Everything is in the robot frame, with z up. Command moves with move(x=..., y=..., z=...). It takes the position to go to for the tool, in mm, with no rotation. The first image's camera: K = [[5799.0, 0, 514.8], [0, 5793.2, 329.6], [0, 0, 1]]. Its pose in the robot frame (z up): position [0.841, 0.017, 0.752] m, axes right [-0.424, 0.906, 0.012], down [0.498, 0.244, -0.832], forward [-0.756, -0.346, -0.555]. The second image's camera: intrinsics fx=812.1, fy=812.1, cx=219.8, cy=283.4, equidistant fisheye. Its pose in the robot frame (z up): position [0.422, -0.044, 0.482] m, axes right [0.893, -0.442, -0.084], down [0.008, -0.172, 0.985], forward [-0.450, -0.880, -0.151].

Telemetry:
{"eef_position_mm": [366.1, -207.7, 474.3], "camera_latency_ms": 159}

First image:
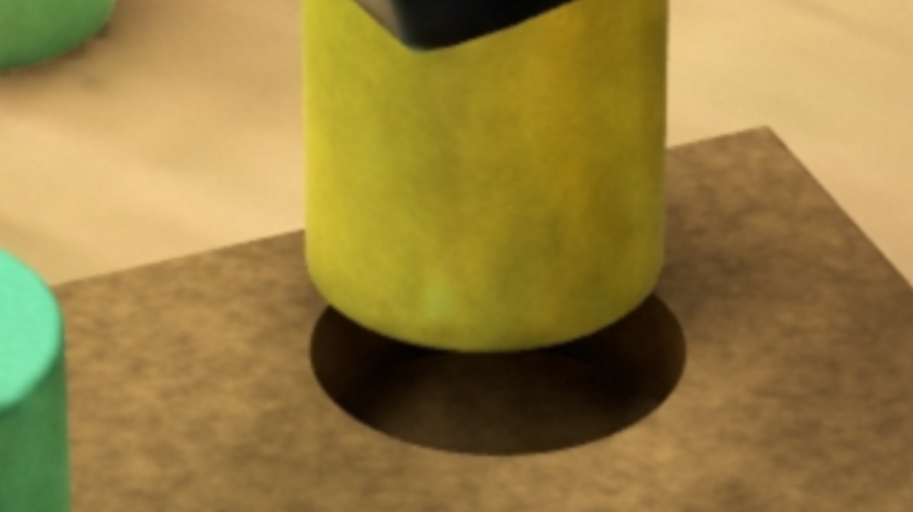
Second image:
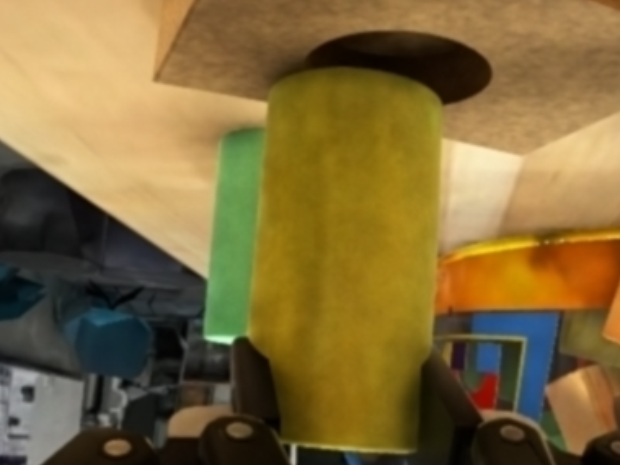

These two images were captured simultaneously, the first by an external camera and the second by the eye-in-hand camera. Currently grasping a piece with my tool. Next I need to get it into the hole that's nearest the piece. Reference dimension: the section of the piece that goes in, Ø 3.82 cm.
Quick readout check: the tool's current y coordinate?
-207.7 mm
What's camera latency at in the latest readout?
159 ms
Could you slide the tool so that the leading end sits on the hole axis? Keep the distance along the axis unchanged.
move(x=377.3, y=-200.8, z=474.3)
